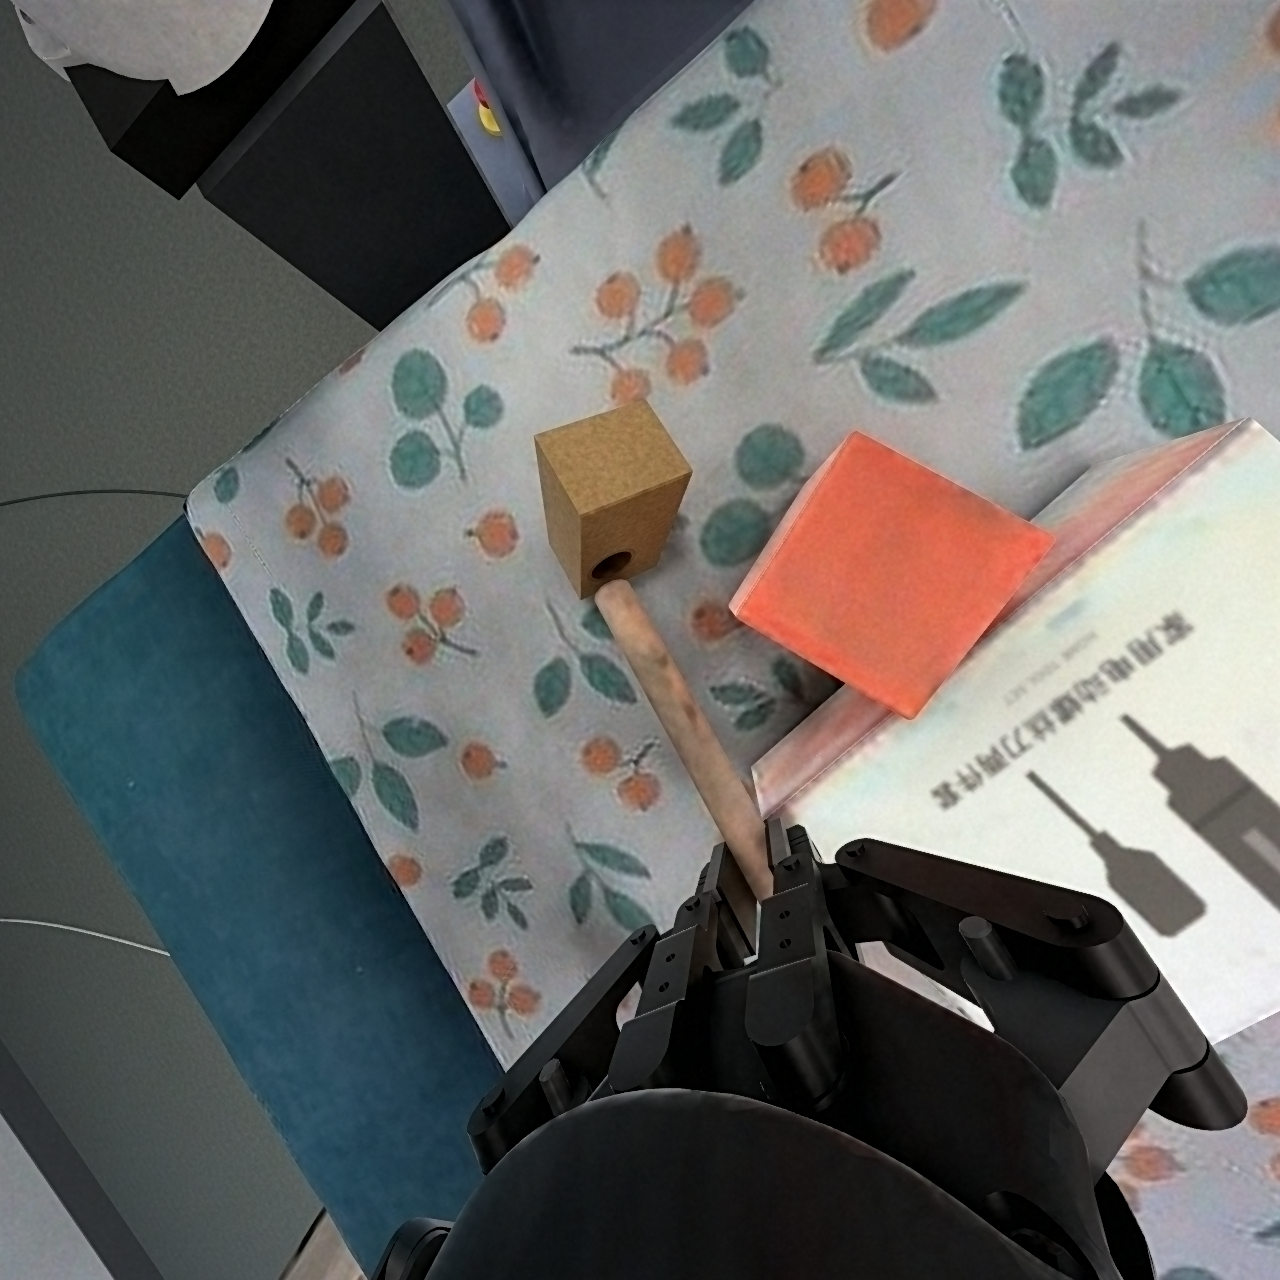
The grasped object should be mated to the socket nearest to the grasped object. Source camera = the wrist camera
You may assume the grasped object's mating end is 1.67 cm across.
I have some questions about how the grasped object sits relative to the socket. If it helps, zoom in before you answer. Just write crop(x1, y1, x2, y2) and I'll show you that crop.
crop(500, 520, 730, 750)
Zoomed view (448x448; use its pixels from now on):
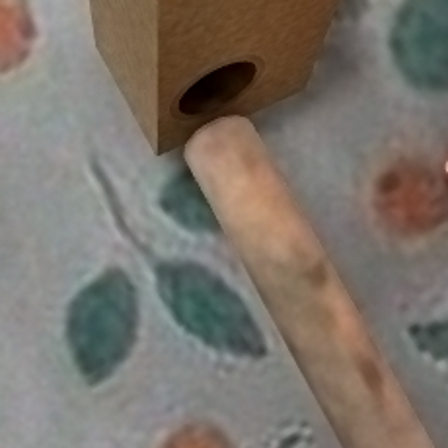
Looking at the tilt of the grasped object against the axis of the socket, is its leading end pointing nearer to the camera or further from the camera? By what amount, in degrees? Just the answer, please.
Nearer, 3°
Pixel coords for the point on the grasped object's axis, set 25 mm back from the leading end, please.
(263, 223)
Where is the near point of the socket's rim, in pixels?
(209, 72)
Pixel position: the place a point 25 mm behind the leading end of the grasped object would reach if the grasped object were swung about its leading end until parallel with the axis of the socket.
(264, 222)
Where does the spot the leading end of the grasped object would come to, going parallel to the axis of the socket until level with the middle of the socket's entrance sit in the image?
(202, 113)
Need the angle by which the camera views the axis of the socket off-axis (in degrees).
68°
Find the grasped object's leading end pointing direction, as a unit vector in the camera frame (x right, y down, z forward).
[-0.48, -0.87, 0.15]
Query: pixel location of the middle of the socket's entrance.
(217, 88)
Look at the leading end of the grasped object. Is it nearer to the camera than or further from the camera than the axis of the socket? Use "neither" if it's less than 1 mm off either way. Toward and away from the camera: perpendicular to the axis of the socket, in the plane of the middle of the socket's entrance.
Further
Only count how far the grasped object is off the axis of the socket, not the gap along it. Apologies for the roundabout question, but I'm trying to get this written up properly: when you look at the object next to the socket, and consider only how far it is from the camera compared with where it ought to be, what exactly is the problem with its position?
It's too far from the camera
